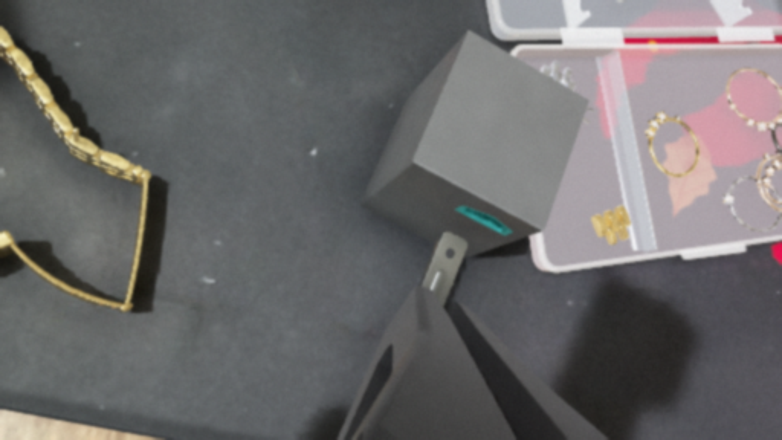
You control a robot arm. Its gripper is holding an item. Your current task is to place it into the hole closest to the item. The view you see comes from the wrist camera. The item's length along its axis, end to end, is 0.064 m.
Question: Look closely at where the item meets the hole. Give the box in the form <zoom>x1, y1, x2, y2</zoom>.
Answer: <zoom>400, 170, 560, 330</zoom>
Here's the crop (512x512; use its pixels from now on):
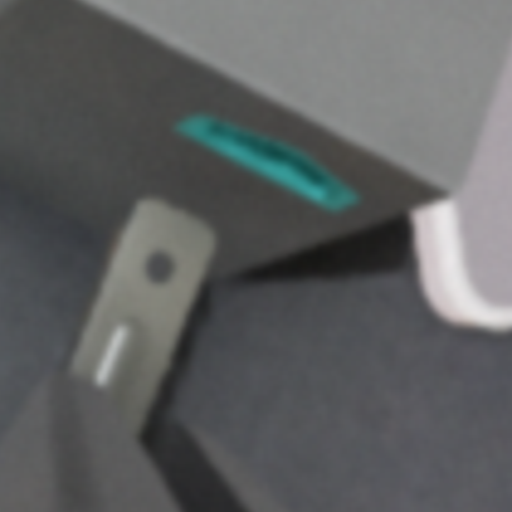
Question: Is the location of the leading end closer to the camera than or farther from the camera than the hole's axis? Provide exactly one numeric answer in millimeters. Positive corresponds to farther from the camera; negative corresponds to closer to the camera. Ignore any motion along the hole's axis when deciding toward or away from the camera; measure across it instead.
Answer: -0.3
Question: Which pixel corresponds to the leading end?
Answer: (178, 210)
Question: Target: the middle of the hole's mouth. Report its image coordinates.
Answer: (274, 160)
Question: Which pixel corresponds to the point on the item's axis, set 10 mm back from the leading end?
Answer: (123, 346)
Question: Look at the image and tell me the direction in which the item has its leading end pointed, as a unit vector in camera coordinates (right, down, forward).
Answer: [0.38, -0.91, 0.18]
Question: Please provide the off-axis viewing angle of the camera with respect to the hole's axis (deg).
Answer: 69°
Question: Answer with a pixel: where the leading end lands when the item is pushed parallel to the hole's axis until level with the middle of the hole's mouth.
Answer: (208, 134)
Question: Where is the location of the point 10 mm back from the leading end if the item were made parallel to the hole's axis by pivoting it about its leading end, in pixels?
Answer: (126, 343)
